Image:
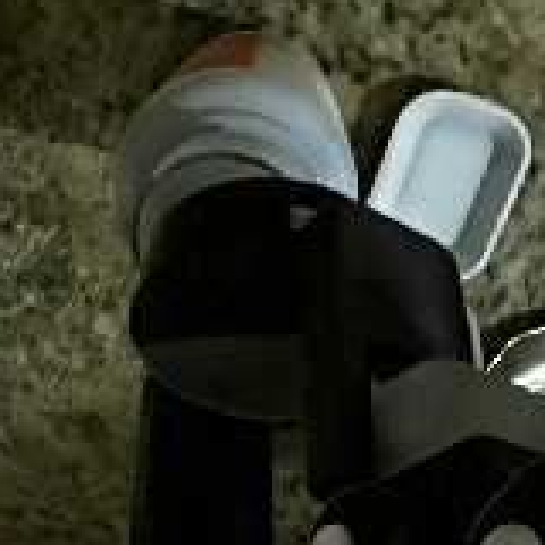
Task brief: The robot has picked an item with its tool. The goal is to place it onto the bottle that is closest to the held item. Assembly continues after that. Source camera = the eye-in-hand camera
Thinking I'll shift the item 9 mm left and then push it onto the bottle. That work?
Not yet. Tilt the item's back end 22° closer to the camera, pivoting on its leading end. Then make that move, and push it straight on.
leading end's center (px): (273, 276)
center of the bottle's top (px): (222, 241)
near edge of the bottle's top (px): (233, 150)
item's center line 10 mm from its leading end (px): (269, 326)
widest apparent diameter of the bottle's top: 187 px
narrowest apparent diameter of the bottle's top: 169 px
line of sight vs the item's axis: 47°
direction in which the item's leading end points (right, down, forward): [0.05, -0.71, 0.71]
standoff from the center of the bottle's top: 12 mm
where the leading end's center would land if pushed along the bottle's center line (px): (274, 245)
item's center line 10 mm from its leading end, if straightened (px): (272, 306)
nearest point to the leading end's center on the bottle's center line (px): (215, 271)
